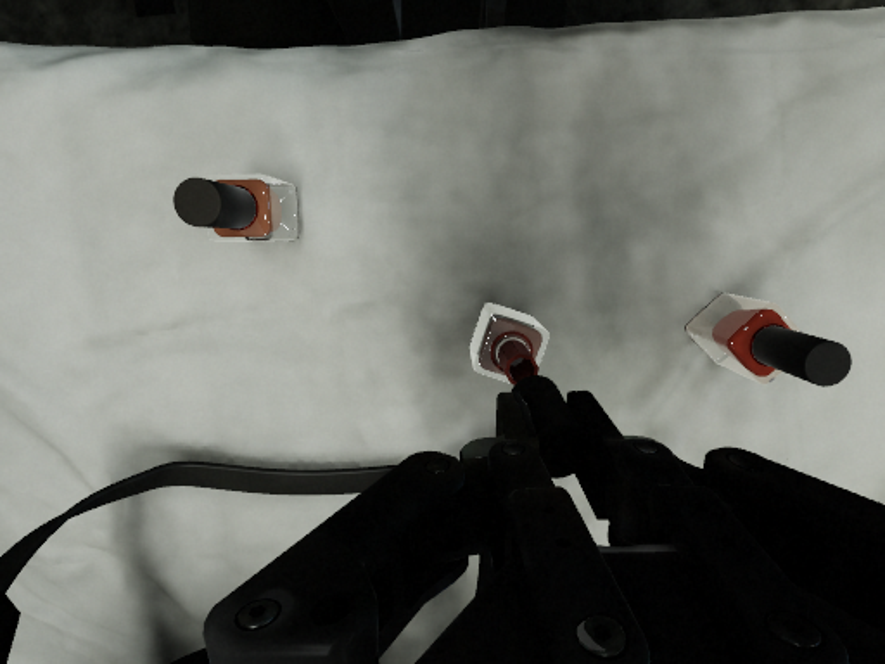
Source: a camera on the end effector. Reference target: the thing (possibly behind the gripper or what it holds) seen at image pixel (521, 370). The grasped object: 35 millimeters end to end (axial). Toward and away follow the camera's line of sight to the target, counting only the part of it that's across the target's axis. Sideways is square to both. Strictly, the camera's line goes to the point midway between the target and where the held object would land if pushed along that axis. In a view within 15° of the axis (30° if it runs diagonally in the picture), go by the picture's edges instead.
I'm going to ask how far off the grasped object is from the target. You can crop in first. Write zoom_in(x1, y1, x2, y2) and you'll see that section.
zoom_in(460, 320, 640, 500)
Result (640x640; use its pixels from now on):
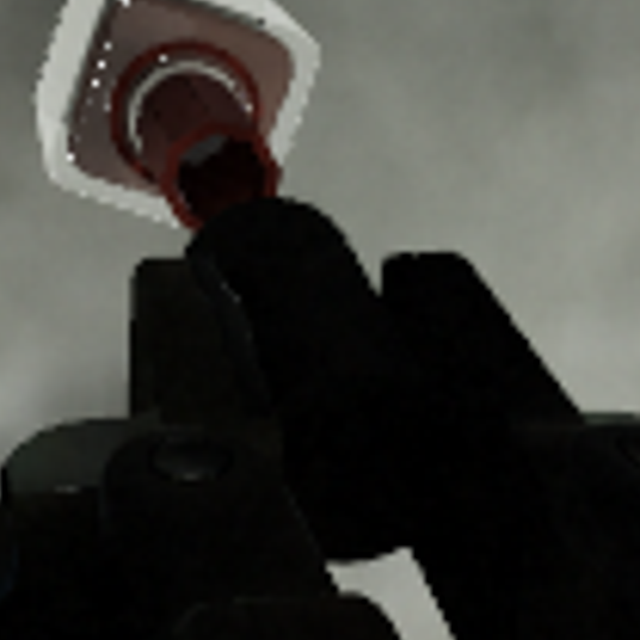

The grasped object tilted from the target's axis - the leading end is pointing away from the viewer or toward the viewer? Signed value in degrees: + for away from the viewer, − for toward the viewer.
-8.3

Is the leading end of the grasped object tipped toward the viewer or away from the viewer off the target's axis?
Toward

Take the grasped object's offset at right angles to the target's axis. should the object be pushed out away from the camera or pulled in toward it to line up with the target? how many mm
pulled in toward the camera, 5 mm

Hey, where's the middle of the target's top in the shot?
[221, 180]

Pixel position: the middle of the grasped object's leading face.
[265, 279]

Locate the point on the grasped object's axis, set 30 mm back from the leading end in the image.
[338, 442]

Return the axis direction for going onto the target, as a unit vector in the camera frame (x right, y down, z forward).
[0.01, -0.17, 0.99]

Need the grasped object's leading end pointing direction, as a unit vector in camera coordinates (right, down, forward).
[-0.03, -0.31, 0.95]

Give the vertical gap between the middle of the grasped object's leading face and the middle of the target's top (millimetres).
20 mm

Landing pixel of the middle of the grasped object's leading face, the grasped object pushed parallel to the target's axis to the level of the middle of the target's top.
[235, 223]

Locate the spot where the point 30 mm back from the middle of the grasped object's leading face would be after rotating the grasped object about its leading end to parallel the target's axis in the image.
[325, 391]
